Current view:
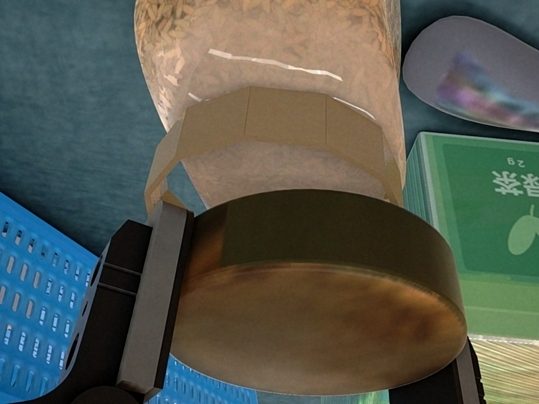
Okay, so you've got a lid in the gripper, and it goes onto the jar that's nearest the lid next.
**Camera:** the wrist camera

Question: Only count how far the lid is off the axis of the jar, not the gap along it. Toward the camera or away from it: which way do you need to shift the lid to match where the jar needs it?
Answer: Toward
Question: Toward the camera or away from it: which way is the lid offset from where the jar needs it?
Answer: Away
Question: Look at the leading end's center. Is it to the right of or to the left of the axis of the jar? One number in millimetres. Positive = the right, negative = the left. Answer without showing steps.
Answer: 8.8
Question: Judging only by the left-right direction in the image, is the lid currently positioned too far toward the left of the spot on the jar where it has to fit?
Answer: No
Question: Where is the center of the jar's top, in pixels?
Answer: [272, 226]
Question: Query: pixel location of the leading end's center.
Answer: [307, 275]
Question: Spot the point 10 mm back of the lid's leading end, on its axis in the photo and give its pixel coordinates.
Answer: [307, 314]
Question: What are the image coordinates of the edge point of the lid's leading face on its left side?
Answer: [168, 268]
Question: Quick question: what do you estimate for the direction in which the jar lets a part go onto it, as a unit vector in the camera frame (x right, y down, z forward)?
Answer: [0.07, -0.79, 0.61]
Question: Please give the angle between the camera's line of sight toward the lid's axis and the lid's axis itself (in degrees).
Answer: 60
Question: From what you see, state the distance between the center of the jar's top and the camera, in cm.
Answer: 12.1 cm
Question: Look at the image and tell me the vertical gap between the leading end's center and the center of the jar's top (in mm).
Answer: 7.0
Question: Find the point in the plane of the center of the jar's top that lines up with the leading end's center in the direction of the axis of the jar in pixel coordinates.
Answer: [308, 250]
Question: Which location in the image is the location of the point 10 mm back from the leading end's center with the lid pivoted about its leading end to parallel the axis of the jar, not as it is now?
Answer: [306, 314]
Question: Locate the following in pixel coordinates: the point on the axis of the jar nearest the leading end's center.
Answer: [270, 252]
